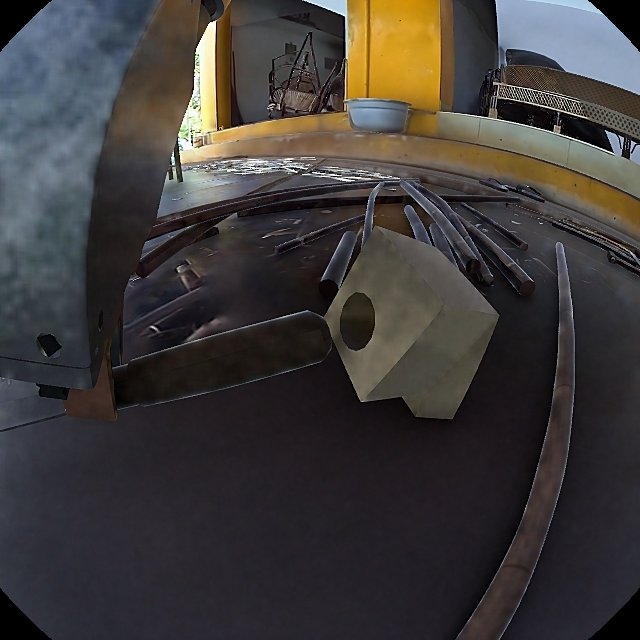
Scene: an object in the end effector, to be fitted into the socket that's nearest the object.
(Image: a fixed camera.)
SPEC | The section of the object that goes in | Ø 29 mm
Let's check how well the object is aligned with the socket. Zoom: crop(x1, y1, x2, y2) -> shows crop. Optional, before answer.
crop(110, 150, 410, 450)
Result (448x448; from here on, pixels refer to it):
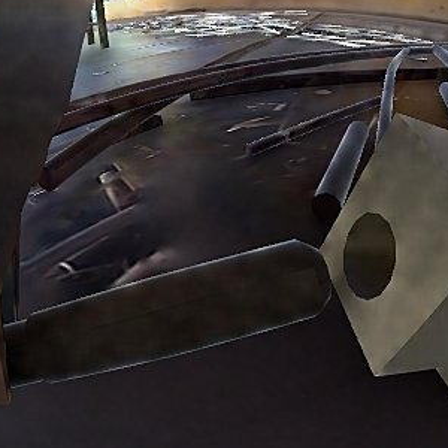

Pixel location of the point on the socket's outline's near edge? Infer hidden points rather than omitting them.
[396, 256]

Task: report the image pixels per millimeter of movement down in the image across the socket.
2.7

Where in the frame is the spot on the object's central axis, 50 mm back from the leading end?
[185, 310]

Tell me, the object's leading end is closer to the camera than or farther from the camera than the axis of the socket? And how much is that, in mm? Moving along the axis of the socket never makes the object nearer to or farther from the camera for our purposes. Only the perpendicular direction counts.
Farther, 8.7 mm

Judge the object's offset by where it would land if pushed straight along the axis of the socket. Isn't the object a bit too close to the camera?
No

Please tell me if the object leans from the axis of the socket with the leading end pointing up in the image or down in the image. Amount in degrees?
Up, 18°

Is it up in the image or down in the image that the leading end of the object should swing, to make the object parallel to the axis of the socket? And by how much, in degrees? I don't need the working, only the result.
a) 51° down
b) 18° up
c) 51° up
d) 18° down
d

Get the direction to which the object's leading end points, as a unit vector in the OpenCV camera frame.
[0.92, -0.24, 0.31]

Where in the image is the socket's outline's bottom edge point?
[364, 300]

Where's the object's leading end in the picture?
[320, 273]

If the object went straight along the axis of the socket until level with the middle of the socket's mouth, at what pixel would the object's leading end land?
[352, 275]

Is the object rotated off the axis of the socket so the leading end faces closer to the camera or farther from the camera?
Closer

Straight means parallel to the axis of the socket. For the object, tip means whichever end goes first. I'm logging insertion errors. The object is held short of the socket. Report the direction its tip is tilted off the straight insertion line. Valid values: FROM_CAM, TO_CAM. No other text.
TO_CAM

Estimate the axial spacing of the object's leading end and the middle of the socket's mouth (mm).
14.4 mm

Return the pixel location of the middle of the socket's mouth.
[367, 255]
